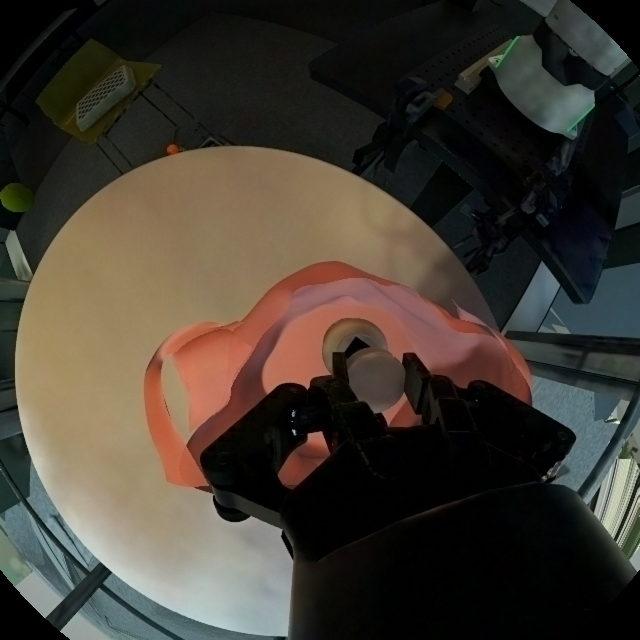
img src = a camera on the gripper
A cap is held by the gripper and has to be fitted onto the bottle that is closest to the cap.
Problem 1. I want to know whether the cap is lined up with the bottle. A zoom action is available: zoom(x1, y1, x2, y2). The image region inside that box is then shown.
zoom(300, 300, 420, 420)
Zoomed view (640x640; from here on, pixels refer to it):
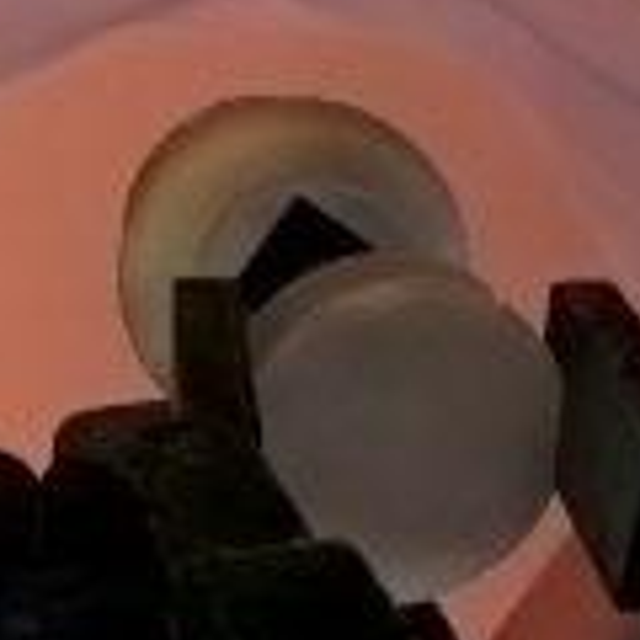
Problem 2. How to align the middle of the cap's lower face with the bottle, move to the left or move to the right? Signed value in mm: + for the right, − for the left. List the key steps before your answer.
Leading end at (378, 412), bottle at (314, 298)
Gap along the axis ≈ 34.1 mm
Pushed straight on, it lands at (339, 360)
Its miss has a component of 25.7 px to the right
Scale that way ≈ 7.16 px/mm
Offset = 25.7 / 7.16 = 3.6 mm
So: -3.6
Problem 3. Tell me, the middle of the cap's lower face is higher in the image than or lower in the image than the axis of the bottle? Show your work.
Leading end at (378, 412), bottle at (314, 298)
Gap along the axis ≈ 34.1 mm
Pushed straight on, it lands at (339, 360)
Its miss has a component of 62.2 px toward the bottom of the picture
Scale that way ≈ 7.12 px/mm
Offset = 62.2 / 7.12 = 8.7 mm
So: lower
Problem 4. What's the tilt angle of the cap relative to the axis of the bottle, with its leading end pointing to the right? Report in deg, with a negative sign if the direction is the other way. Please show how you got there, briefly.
Leading end at (378, 412)
10 mm back along its center line: (399, 444)
If it were straight, that would be at (392, 431)
The difference has a component of 7.5 px to the right
At about 8.93 px/mm, that's 7.5 / 8.93 = 0.8 mm
Its back end leans asin(0.8 / 10) = 5° that way, so its leading end points to the left
So: -5
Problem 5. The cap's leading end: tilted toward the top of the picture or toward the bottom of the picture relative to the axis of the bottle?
up
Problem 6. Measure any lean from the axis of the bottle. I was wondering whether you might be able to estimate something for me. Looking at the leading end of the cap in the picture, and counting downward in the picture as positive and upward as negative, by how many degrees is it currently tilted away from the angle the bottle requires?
-9°
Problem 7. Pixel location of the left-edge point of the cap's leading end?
(212, 419)
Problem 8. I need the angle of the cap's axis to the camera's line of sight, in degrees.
26
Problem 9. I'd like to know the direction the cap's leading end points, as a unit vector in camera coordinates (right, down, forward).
[-0.06, -0.17, 0.98]
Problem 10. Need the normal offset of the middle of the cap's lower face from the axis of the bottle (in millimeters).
9.4
